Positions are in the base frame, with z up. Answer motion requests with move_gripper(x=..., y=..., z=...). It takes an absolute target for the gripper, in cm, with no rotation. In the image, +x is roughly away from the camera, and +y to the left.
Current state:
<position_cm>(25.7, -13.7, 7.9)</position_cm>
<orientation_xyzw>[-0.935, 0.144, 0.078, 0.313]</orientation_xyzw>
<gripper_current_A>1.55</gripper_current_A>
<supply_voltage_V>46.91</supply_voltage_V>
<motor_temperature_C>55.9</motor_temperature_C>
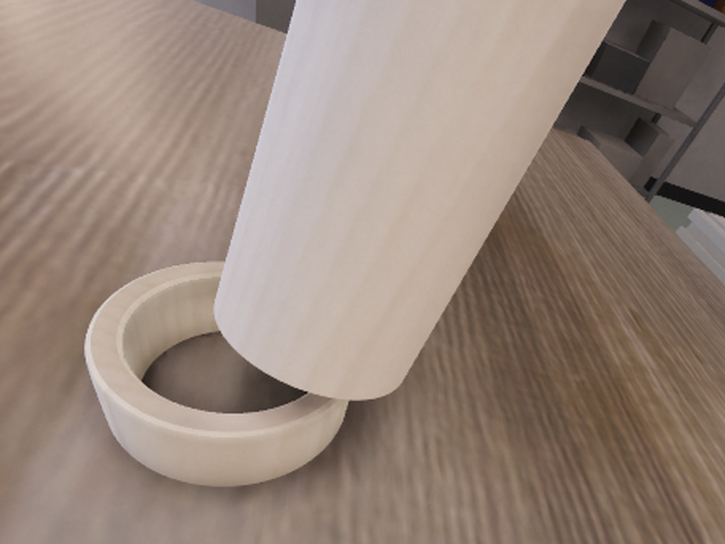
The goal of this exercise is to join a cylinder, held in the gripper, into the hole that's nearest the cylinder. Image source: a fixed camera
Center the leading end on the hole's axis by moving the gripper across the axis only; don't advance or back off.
move_gripper(x=26.2, y=-12.4, z=7.9)

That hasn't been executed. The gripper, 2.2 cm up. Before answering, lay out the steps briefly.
Now at (25.7, -13.7, 7.9)
Move by (0.0, 0.0, 2.2)
x: 25.7 + 0.0 = 25.7
y: -13.7 + 0.0 = -13.7
z: 7.9 + 2.2 = 10.1
So: move_gripper(x=25.7, y=-13.7, z=10.1)
